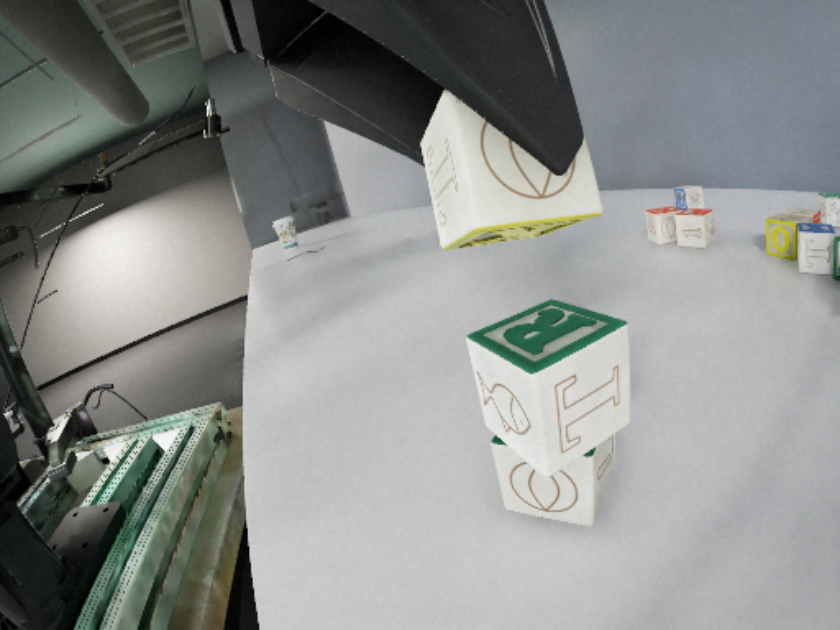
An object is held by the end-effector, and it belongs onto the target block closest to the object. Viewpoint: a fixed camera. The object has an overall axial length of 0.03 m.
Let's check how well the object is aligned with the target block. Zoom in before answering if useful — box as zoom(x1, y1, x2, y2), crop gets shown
zoom(270, 40, 670, 440)
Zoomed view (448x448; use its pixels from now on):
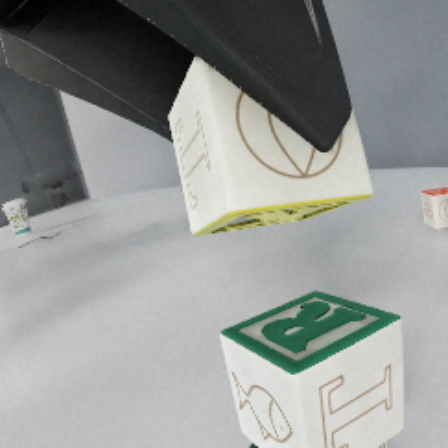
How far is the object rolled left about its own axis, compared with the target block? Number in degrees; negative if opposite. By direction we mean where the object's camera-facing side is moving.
8.5
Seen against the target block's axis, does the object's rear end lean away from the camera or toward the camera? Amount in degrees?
away, 15.8°
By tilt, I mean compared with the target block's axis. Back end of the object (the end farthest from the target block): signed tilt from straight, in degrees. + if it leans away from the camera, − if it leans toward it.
15.8°
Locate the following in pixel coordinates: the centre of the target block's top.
[306, 323]
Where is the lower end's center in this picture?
[277, 217]
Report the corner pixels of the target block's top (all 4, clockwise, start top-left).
[216, 330], [315, 288], [404, 314], [292, 374]
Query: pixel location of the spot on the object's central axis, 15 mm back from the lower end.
[261, 148]
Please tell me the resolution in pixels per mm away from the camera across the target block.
1.9
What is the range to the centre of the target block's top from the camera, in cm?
9.8 cm
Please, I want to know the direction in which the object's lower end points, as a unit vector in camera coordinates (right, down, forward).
[0.19, 0.98, 0.06]
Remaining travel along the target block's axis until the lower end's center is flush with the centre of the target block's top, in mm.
23.6 mm
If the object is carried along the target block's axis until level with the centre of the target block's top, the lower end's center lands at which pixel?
[297, 322]
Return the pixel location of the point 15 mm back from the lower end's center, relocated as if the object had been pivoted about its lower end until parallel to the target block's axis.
[260, 145]
